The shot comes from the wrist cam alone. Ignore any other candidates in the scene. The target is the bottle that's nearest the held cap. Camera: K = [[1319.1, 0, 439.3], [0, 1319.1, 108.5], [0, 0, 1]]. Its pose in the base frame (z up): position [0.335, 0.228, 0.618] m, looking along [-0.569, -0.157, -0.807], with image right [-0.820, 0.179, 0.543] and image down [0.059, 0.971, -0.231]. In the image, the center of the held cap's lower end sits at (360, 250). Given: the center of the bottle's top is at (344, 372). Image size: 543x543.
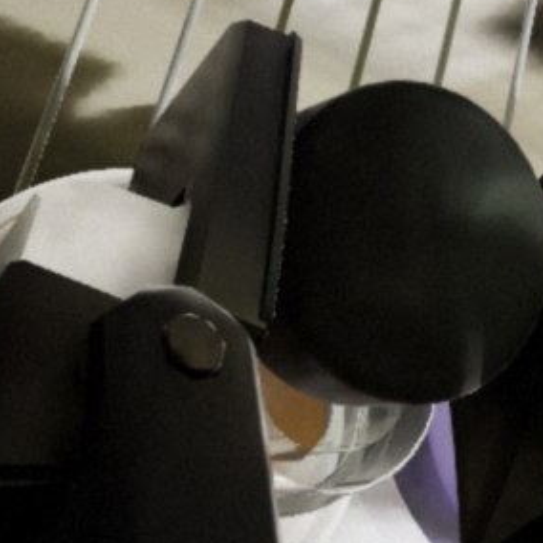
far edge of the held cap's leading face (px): (487, 227)
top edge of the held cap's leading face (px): (333, 102)
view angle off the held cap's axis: 27°
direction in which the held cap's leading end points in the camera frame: [-0.50, 0.19, 0.85]
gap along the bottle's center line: 9.8 mm
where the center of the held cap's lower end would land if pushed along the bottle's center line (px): (314, 264)

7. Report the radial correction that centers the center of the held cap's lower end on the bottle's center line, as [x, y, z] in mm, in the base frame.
[-1.3, 11.6, 0.0]

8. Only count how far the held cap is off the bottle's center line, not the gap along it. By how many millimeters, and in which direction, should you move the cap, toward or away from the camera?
0.9 mm away from the camera

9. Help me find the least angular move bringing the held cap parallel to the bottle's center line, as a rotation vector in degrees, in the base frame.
[2, -3, 0]

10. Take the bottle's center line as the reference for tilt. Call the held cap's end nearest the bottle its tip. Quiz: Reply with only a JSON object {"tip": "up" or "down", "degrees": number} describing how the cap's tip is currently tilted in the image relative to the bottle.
{"tip": "up", "degrees": 2}

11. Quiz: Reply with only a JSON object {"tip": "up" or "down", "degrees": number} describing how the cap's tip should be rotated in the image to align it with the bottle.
{"tip": "down", "degrees": 2}

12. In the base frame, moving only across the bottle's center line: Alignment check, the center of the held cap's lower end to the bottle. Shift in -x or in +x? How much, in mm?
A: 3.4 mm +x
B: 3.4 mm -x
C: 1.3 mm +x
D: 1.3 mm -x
D

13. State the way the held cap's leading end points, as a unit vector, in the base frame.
[-0.06, -0.04, -1.00]

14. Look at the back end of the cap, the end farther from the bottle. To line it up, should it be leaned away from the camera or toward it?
Away

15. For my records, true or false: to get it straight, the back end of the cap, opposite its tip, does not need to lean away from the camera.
False

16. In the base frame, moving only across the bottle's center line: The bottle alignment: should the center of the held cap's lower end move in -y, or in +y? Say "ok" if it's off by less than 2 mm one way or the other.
+y
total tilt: 4°
